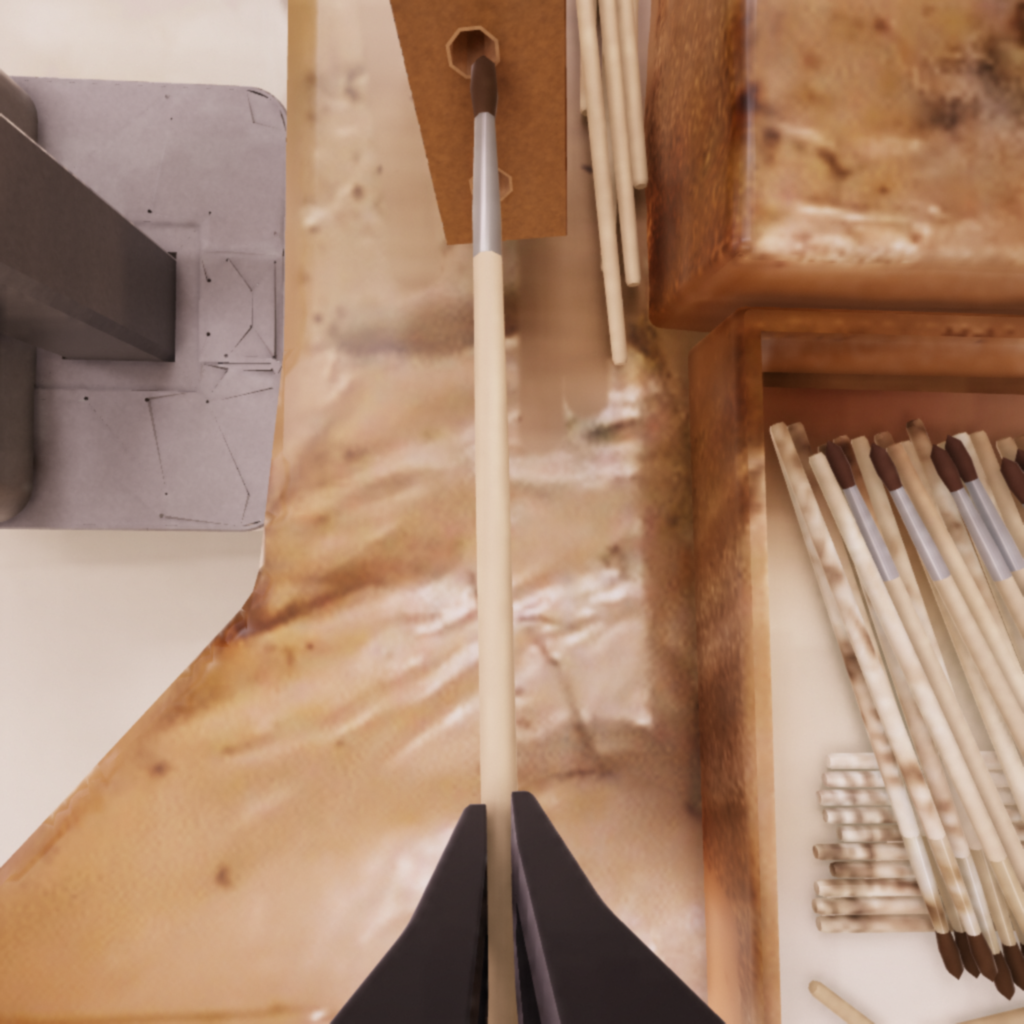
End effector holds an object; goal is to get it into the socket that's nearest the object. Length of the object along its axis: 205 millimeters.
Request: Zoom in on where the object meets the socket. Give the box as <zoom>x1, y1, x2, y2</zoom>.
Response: <zoom>400, 0, 570, 170</zoom>
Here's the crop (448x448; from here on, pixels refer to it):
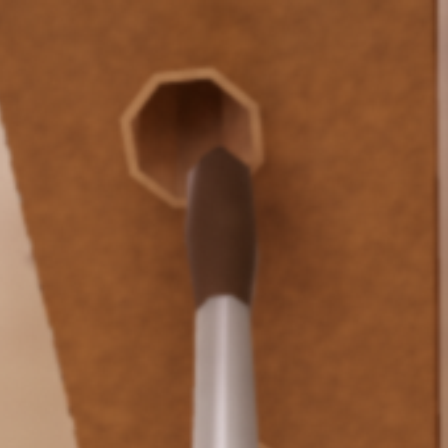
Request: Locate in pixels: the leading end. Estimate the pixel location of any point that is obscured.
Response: [220, 144]
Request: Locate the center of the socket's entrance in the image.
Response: [192, 140]
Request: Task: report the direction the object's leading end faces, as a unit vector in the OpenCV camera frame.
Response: [-0.03, -0.96, 0.27]
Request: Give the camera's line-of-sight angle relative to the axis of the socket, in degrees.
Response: 35°
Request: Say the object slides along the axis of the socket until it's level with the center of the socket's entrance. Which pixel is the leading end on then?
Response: [219, 133]
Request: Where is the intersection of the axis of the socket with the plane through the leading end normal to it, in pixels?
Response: [193, 151]
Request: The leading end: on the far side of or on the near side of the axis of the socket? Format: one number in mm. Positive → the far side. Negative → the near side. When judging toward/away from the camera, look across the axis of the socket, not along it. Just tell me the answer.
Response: -0.6
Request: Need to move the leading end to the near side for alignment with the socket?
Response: no
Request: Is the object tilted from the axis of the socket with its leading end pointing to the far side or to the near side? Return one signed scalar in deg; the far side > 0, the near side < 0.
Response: -5
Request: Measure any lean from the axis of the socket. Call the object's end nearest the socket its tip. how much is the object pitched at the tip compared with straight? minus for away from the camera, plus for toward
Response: +5°
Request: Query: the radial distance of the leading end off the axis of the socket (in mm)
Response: 2.4 mm
